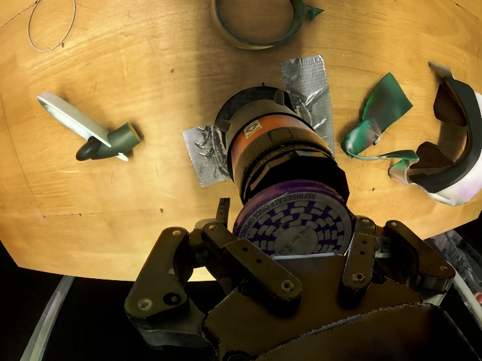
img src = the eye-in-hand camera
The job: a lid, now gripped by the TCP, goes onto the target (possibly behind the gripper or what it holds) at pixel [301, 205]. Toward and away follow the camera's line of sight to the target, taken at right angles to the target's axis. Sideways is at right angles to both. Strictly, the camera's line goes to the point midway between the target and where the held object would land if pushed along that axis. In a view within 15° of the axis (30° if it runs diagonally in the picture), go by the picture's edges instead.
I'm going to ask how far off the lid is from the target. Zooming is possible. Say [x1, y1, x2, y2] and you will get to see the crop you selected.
[160, 60, 400, 300]
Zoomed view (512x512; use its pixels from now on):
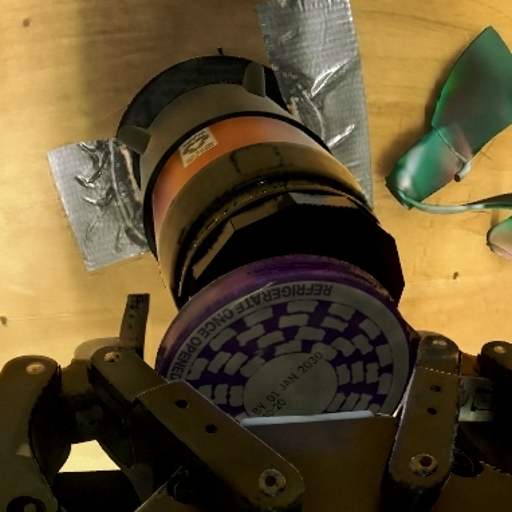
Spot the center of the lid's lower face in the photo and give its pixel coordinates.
(284, 372)
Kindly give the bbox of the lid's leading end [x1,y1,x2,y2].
[154, 254, 402, 461]
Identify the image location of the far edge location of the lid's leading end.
(319, 448)
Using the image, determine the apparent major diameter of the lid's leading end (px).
255 px
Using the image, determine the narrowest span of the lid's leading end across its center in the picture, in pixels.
199 px
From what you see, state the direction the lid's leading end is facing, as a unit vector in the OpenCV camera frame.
[-0.02, -0.39, 0.92]
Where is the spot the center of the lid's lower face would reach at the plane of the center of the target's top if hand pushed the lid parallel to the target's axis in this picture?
(275, 351)
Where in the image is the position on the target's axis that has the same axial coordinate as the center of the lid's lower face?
(313, 329)
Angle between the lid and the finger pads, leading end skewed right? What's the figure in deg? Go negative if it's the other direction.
0
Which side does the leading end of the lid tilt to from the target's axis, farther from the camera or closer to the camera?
farther
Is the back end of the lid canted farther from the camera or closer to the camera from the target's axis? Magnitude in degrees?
closer, 6°
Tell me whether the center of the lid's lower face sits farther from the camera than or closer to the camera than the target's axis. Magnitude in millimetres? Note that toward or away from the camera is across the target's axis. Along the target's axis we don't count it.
farther, 10 mm
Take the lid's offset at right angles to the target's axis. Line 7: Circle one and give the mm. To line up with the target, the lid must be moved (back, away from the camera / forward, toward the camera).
Forward, toward the camera, 10 mm
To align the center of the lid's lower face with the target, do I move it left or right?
right
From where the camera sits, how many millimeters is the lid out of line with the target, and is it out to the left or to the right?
11 mm, to the left
